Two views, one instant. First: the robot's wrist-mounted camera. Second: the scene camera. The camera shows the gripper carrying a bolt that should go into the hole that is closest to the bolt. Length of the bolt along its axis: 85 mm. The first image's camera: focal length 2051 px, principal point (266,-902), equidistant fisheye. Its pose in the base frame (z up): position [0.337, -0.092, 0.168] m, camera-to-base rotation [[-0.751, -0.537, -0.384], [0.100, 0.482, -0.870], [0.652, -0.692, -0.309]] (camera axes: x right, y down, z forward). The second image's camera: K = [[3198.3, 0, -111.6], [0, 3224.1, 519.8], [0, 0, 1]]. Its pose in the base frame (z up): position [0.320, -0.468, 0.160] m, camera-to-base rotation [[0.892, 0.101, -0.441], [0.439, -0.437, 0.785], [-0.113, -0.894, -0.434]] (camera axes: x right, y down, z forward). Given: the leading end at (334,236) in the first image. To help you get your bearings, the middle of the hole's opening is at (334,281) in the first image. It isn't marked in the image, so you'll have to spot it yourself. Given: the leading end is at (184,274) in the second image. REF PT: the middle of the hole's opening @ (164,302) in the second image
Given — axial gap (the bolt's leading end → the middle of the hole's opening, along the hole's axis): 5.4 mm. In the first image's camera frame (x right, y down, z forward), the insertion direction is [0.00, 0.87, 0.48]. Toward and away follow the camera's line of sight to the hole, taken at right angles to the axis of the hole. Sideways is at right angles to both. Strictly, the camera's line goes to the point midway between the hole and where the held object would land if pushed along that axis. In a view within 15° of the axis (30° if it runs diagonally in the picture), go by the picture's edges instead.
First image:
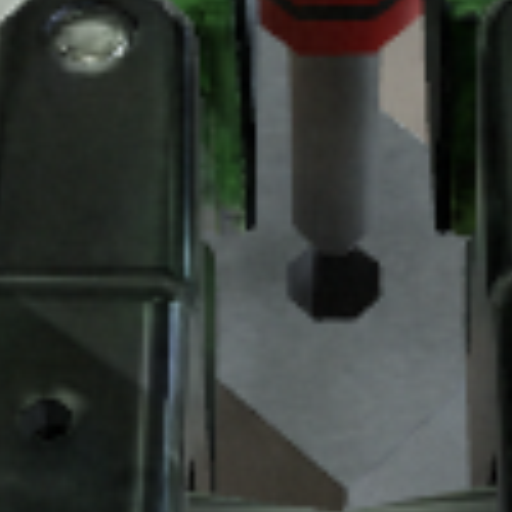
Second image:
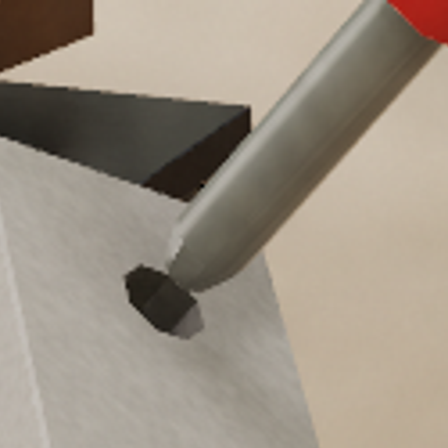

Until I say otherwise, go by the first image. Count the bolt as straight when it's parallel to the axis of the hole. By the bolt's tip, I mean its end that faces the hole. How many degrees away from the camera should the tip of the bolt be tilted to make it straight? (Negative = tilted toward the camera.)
2°
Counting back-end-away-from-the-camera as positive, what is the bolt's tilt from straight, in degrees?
2 degrees
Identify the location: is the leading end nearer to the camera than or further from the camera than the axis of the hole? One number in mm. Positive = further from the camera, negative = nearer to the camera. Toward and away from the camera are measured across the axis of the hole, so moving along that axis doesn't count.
+2.3
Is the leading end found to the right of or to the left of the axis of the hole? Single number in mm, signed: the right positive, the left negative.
-0.3
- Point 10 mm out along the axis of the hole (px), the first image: (336,234)
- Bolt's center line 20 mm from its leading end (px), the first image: (334,125)
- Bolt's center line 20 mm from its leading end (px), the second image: (299,142)
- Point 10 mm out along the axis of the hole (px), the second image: (219,236)
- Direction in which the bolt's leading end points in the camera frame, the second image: [-0.49, 0.58, 0.65]
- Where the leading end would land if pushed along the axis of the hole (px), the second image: (154,310)
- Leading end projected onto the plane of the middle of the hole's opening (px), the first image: (332,261)
